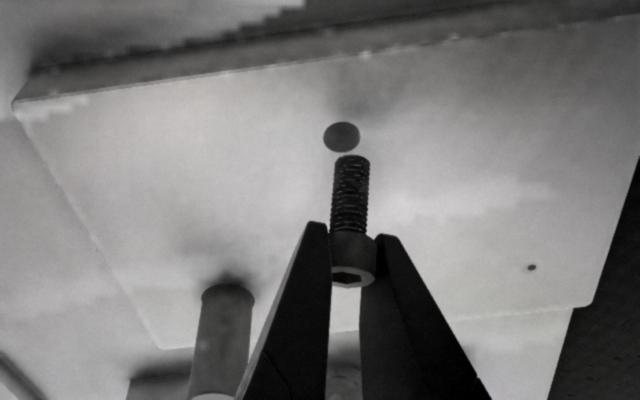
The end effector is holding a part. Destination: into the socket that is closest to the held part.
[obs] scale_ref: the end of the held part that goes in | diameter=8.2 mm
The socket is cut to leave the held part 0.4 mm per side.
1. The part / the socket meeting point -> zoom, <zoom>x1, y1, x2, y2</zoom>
<zoom>250, 70, 480, 300</zoom>
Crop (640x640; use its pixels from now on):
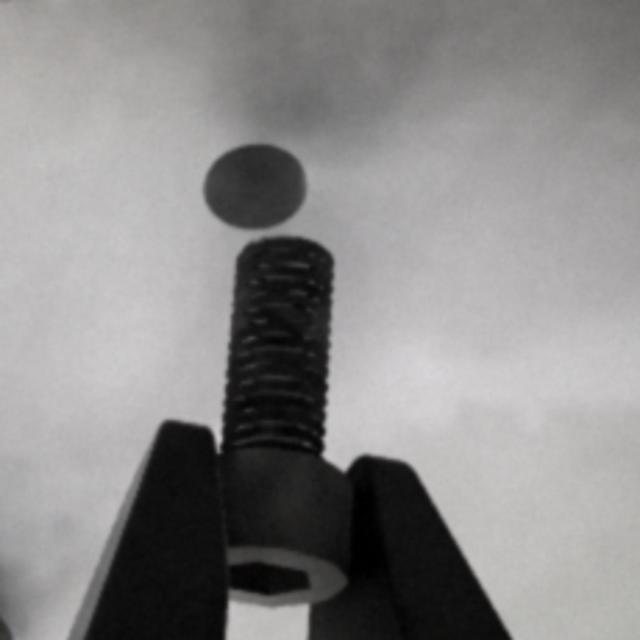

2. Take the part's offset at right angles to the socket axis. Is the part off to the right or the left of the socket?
It's off to the right.

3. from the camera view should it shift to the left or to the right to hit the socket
to the left

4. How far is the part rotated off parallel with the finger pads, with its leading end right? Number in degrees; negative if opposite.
2.2

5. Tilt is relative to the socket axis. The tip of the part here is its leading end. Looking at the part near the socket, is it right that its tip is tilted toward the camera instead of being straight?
Yes

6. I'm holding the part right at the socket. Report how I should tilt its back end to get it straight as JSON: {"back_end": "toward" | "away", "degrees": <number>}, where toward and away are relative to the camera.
{"back_end": "toward", "degrees": 18.6}

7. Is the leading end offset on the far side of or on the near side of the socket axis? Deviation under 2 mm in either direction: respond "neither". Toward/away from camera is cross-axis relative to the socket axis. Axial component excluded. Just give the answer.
neither

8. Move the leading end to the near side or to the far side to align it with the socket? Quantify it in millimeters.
0 mm

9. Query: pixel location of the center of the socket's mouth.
(255, 188)

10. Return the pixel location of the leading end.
(285, 258)

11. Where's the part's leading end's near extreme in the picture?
(280, 230)

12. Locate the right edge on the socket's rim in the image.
(307, 182)

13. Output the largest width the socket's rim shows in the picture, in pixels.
103 px

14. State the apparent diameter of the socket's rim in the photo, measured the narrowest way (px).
83 px

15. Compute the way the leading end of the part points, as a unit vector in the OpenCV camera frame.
[0.09, -0.88, 0.47]

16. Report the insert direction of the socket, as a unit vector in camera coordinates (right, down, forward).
[-0.03, -0.68, 0.74]

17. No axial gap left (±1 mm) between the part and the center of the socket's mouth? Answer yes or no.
no

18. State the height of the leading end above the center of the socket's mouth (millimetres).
10 mm

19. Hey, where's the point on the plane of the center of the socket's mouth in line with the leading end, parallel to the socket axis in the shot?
(277, 190)
